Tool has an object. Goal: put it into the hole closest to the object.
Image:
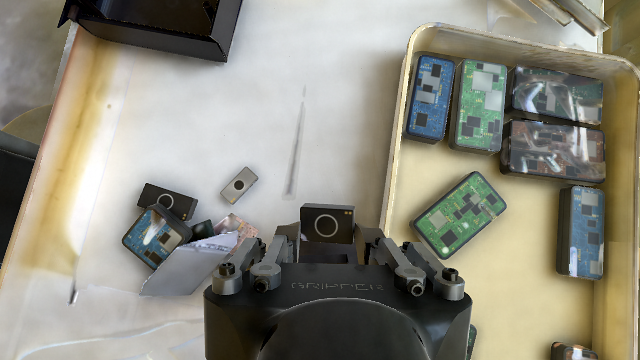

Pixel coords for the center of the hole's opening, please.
[320, 259]
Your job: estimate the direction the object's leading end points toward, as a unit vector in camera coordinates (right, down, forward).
[0.00, 0.98, 0.20]
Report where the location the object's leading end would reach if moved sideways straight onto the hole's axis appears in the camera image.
[320, 244]
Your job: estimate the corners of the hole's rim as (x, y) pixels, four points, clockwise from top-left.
[293, 255], [346, 254], [348, 262], [292, 264]
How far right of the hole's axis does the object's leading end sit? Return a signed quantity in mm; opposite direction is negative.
5
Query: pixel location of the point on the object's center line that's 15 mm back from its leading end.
[327, 218]
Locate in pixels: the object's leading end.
[327, 239]
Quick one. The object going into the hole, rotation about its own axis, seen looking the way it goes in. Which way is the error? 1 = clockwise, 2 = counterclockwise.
1
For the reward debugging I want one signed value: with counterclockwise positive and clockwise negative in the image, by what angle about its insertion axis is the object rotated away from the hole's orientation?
-13°
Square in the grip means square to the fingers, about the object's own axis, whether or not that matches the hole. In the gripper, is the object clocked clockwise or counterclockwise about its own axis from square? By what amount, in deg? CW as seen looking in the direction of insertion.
13° clockwise
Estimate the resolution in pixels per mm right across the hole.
1.5
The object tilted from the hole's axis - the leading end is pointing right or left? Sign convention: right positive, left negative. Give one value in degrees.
-2
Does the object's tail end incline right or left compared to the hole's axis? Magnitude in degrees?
2° right
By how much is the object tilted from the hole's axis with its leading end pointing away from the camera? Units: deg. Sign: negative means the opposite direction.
-4
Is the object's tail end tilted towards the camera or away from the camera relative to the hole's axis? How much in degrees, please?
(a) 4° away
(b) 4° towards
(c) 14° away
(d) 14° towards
a
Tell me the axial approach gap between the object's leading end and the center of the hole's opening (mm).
11
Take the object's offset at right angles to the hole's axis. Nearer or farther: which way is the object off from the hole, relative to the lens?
Farther
